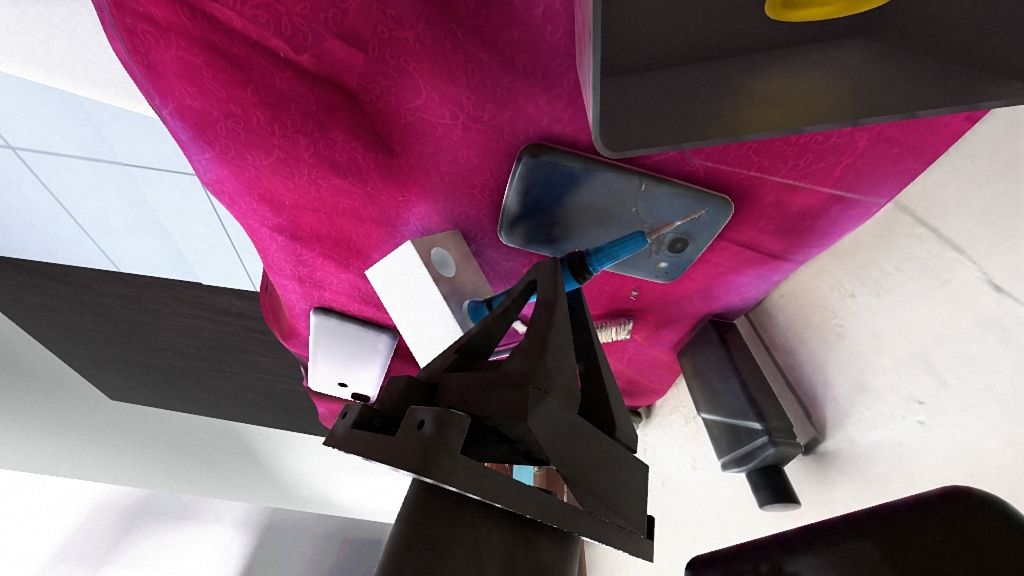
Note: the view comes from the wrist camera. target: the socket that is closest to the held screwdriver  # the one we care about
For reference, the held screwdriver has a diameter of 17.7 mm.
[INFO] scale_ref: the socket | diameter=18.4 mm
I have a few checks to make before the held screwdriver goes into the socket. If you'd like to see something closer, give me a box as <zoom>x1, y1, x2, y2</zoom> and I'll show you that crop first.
<zoom>430, 260, 530, 360</zoom>
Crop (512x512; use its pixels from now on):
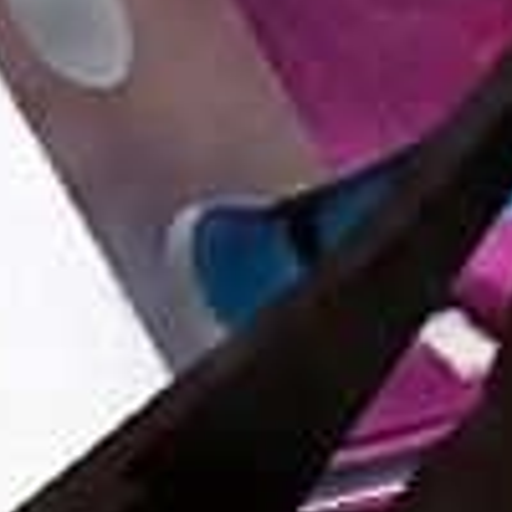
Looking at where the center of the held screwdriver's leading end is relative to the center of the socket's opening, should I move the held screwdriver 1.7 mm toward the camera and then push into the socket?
Yes. It's already straight, so go ahead.
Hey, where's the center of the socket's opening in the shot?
[225, 283]
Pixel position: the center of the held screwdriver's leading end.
[243, 275]
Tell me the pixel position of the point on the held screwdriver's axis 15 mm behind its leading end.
[347, 228]
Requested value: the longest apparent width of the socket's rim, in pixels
166 px
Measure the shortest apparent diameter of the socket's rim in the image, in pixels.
98 px
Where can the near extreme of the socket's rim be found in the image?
[178, 306]
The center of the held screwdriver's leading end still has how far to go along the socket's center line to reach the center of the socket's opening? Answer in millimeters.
1.4 mm
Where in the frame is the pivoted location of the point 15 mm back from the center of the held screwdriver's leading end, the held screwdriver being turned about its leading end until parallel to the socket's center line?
[347, 225]
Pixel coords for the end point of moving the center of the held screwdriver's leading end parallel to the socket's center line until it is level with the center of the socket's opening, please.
[233, 280]
